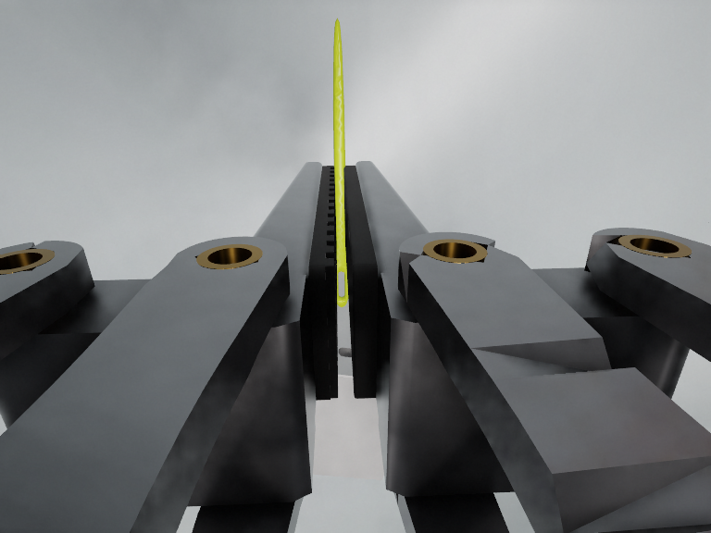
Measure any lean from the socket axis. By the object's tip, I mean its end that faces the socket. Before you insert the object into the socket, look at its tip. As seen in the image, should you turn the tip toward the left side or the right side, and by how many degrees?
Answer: The left side, 11 degrees
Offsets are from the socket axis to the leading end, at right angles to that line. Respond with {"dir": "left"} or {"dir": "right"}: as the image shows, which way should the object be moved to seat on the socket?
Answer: {"dir": "right"}
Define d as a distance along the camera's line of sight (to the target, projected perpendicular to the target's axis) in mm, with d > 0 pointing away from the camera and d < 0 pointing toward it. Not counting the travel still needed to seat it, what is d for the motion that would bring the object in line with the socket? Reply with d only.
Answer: 3.8
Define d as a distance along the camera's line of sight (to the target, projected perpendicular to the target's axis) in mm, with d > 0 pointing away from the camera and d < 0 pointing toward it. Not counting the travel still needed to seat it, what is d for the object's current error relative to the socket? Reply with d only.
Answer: -3.8
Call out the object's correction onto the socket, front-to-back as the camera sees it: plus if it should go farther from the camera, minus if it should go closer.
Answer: +3.8 mm
